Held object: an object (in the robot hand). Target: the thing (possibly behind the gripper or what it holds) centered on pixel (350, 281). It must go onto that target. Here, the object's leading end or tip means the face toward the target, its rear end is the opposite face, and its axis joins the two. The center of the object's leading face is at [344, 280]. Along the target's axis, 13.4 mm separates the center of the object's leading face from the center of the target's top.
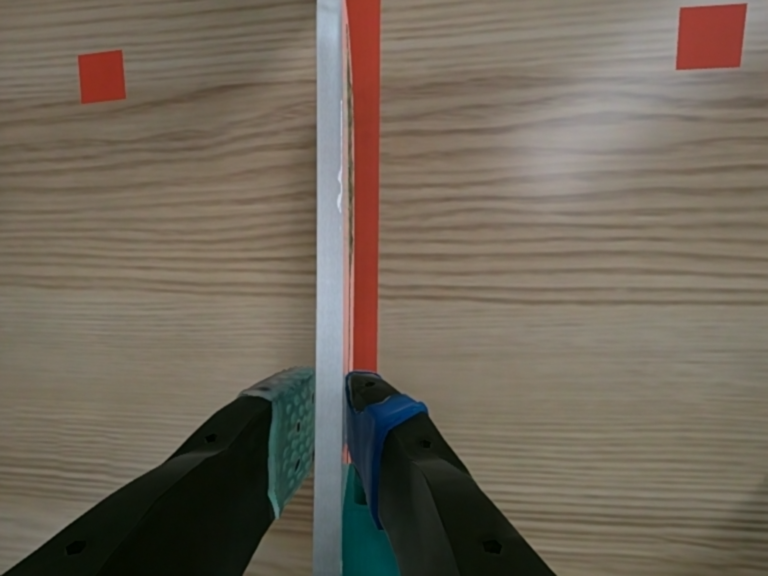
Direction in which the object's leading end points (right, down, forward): [-0.03, 0.05, 1.00]
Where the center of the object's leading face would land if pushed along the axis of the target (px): [353, 280]
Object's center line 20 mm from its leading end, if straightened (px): [326, 279]

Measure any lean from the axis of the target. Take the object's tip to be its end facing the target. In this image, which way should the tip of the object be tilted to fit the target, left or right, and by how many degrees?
Right, 11 degrees

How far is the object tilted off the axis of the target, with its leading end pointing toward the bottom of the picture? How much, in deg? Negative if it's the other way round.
3

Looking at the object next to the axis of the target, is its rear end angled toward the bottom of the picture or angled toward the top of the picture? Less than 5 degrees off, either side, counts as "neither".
neither

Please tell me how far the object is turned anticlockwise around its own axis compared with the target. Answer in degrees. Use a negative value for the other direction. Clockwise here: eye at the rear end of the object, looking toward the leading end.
1

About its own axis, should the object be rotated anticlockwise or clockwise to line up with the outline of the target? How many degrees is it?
1 degree clockwise
